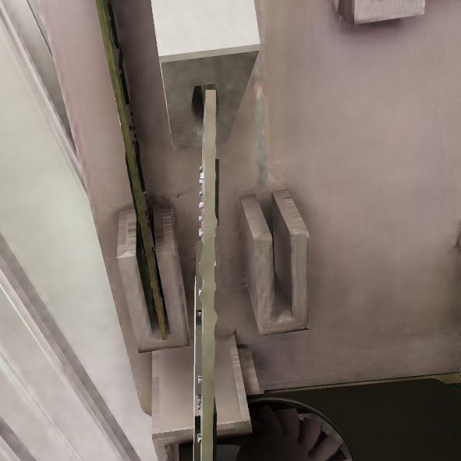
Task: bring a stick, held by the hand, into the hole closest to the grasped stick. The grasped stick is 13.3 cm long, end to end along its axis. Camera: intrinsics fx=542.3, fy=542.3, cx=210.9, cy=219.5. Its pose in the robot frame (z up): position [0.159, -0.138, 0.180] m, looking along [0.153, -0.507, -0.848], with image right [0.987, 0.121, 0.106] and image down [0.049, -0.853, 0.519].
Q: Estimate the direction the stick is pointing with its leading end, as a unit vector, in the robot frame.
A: [-0.04, 0.84, -0.53]

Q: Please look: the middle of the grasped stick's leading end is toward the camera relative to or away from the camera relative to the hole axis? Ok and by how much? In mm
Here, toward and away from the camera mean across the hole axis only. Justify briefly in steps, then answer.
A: Leading end at [207, 116], hole at [205, 113]
Gap along the axis ≈ 3.0 mm
Pushed straight in, it lands at [205, 96]
Its miss has a component of 16.8 px toward the camera
Scale that way ≈ 1.63 px/mm
Offset = 16.8 / 1.63 = 10.3 mm
Final answer: Toward, 10.3 mm

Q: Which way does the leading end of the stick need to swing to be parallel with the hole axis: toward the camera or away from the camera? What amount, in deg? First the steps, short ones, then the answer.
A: If it were straight, the stick would be seen about 76° from end-on
It's seen about 78° from end-on
Its back end leans 78 - 76 = 2° away from the camera, so its leading end points toward the camera
Final answer: Away, 2°

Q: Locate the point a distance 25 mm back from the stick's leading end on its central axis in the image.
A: [206, 282]

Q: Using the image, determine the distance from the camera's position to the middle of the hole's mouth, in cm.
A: 9.4 cm

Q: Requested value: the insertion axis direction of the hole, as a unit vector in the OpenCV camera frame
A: [-0.14, -0.99, 0.05]

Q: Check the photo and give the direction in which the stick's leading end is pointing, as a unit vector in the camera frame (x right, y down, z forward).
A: [0.01, -1.00, 0.02]

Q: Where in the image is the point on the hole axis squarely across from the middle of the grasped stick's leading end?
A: [207, 130]

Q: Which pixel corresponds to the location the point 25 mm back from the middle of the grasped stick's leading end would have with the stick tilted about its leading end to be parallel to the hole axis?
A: [231, 281]
